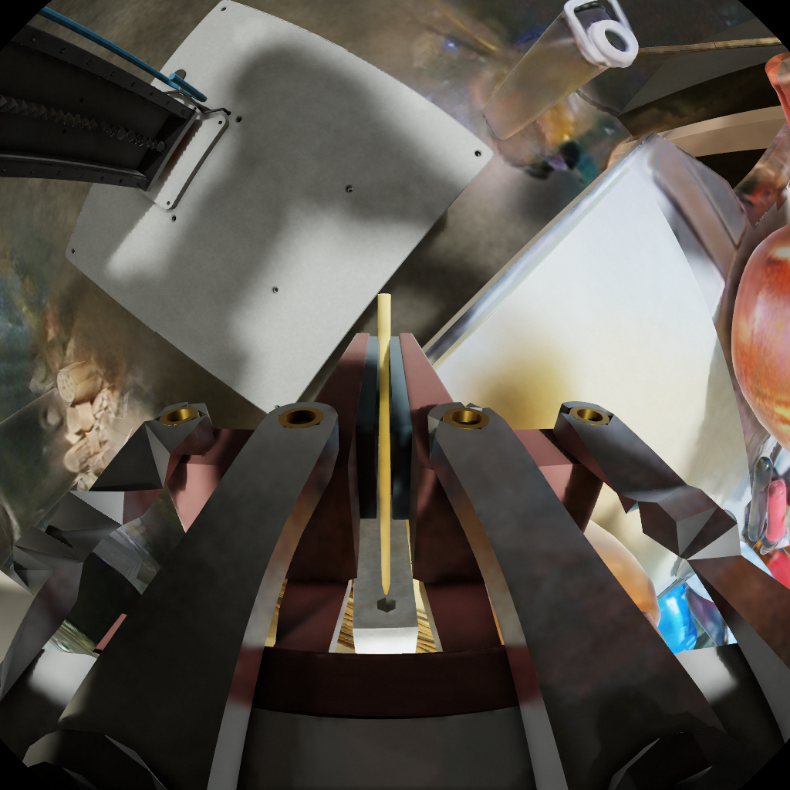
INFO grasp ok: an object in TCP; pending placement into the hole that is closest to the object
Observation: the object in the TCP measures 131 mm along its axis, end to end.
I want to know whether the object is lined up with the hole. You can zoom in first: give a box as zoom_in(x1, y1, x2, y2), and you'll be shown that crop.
zoom_in(340, 540, 440, 640)
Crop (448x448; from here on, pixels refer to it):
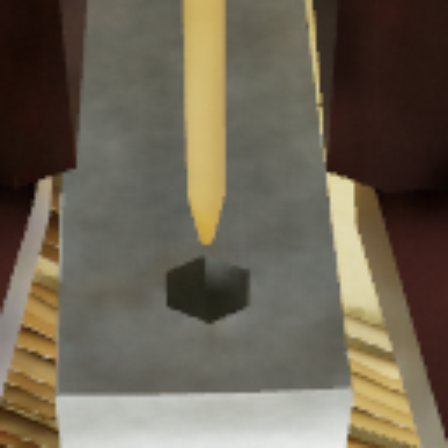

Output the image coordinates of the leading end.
(206,239)

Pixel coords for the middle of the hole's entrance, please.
(208,288)

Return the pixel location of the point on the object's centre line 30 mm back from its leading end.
(204,53)

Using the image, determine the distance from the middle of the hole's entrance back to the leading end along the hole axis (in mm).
2 mm

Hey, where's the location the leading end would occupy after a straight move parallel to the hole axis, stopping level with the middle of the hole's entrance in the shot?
(206,251)

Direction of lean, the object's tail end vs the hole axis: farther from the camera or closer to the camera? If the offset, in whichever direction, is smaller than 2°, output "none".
none

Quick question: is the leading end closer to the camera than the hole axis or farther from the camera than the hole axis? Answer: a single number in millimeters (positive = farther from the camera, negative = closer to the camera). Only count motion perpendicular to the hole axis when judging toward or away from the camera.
5

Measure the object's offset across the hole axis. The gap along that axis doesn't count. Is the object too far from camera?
Yes
